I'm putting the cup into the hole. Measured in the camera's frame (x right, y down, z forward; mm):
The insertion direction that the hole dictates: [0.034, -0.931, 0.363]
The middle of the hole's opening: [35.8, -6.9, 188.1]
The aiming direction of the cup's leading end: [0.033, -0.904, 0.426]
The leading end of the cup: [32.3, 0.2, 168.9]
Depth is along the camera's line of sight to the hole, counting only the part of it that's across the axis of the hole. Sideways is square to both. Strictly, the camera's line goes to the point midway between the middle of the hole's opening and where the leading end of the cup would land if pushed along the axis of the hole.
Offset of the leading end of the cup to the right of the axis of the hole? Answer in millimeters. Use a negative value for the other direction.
0
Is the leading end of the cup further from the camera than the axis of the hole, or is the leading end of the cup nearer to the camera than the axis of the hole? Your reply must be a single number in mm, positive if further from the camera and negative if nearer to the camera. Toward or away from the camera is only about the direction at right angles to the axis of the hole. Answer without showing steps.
-16
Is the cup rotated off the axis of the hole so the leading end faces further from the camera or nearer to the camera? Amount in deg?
4 degrees further
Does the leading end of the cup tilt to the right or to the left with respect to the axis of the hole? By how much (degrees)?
1 degree left
